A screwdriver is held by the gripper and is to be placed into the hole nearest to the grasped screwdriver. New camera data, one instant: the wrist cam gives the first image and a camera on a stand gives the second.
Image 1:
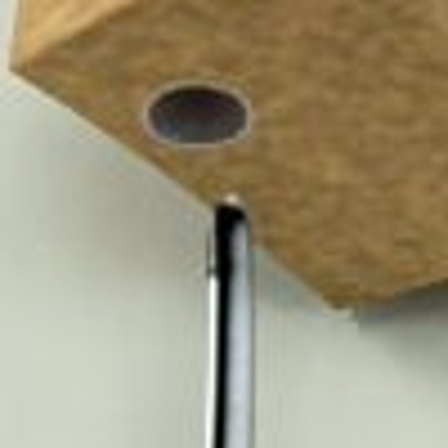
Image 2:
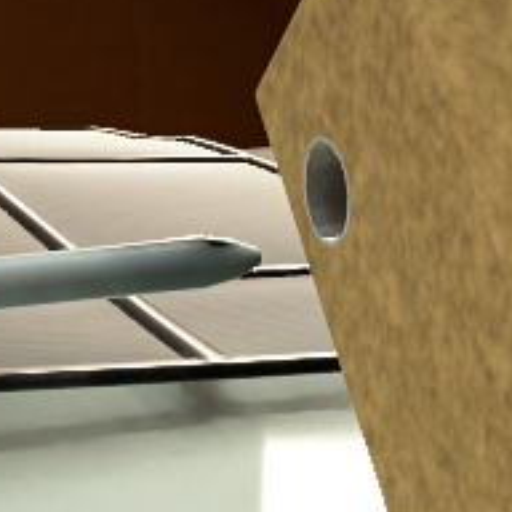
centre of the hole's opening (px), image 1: [198, 115]
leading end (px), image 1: [229, 197]
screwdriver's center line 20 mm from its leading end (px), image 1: [226, 325]
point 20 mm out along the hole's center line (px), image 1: [198, 234]
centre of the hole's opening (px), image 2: [326, 191]
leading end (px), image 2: [259, 256]
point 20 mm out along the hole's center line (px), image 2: [139, 208]
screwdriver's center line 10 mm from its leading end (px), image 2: [163, 265]
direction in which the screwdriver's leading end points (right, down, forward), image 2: [0.86, -0.10, 0.51]
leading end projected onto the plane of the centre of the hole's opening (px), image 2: [341, 247]
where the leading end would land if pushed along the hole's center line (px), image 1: [228, 146]
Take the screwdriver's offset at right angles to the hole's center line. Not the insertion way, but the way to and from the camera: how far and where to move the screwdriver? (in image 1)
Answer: 5.6 mm closer to the camera
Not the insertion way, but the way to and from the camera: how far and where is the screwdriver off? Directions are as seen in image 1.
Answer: 5.6 mm too far from the camera
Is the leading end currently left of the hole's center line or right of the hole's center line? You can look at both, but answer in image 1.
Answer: right
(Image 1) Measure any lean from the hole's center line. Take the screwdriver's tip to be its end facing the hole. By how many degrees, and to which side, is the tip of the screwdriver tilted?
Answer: 2° to the right
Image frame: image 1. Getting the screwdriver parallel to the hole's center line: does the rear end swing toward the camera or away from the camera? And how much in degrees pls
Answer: 0 degrees
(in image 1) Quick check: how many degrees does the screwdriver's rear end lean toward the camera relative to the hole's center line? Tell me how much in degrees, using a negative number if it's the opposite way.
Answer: 0
